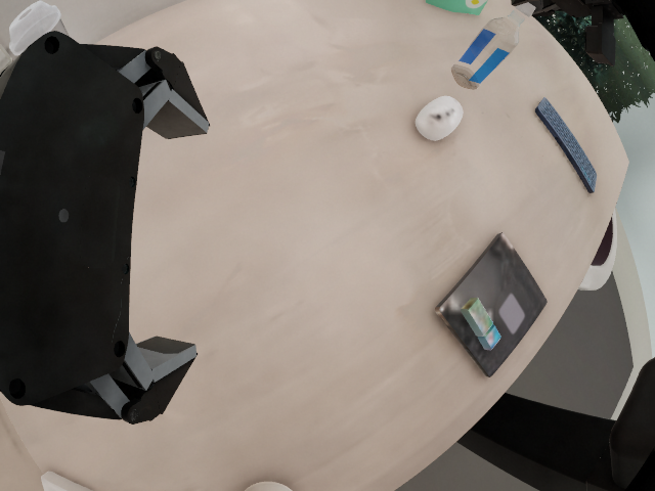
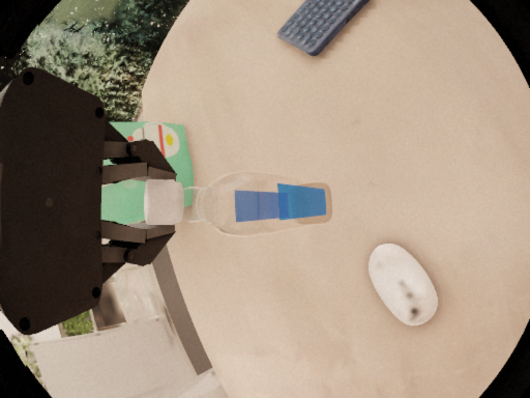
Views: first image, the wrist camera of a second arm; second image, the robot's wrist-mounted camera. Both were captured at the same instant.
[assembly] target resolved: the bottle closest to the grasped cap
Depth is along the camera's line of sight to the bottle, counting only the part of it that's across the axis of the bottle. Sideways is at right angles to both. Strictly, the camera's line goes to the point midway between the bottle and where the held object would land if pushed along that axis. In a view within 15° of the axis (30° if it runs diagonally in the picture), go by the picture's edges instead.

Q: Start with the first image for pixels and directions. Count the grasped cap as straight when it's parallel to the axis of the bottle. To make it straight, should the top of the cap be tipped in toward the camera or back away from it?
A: It should be tipped 11 degrees in toward the camera.
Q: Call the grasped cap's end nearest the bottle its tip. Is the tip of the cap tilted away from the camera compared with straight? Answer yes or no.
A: no
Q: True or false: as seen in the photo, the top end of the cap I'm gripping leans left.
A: True
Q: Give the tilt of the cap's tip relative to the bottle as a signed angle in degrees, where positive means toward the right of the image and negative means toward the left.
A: +9°
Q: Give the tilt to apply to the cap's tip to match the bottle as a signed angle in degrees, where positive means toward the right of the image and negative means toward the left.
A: -9°
